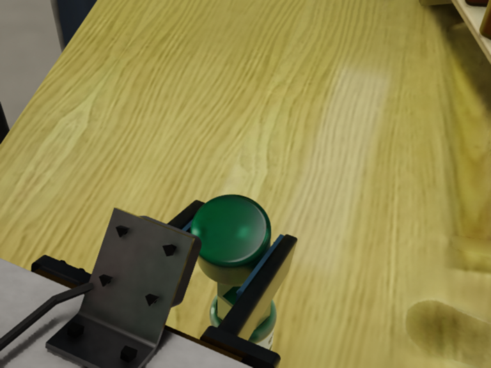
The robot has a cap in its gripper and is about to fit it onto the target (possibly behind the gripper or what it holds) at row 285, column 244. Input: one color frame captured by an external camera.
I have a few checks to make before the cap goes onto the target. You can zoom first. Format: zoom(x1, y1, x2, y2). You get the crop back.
zoom(170, 190, 320, 340)
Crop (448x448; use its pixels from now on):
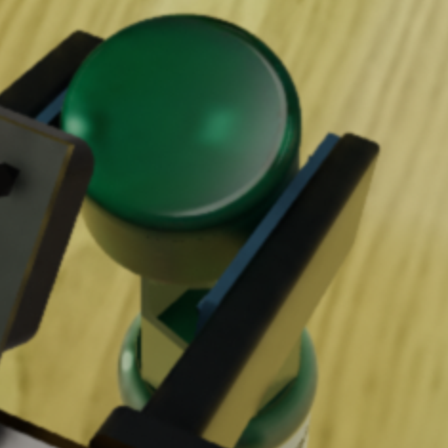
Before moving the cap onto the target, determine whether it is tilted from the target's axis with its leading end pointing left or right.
right
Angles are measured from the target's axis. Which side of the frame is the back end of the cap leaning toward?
Left
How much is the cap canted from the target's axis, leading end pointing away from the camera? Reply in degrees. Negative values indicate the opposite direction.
11
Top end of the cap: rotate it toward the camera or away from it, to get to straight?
Away
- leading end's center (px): (188, 181)
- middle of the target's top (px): (222, 284)
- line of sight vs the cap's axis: 25°
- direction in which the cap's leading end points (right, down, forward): [0.04, 0.50, 0.87]
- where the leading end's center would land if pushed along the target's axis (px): (186, 297)
